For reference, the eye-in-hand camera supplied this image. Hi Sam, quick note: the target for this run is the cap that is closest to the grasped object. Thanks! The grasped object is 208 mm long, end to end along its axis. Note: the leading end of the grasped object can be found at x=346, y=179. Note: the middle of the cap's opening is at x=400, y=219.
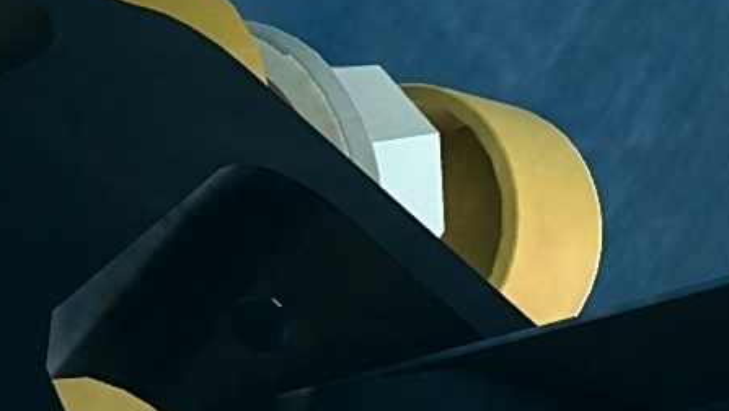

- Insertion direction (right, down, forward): [0.65, 0.21, 0.73]
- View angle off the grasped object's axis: 37°
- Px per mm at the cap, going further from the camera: 7.4
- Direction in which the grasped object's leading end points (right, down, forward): [0.63, 0.01, 0.77]
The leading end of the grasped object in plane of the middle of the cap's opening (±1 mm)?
No
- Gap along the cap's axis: 13.1 mm
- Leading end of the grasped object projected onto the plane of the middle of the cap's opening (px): x=421, y=192
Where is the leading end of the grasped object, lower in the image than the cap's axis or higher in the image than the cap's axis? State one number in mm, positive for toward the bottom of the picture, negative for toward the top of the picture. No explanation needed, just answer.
-3.2
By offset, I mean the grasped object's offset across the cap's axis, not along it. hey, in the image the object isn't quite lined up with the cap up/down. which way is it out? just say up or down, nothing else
up
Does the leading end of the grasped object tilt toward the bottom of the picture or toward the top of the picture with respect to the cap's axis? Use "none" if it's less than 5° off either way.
Up
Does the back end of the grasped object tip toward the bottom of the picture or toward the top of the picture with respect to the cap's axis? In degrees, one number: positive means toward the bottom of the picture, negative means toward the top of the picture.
12
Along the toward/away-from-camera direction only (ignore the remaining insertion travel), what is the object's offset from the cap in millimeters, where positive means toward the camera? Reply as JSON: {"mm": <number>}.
{"mm": 2.4}
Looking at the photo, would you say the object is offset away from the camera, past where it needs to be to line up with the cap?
No
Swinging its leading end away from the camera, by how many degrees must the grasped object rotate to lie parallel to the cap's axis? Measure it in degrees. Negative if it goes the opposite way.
-3
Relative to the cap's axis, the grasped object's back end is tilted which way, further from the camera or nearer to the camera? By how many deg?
3° nearer
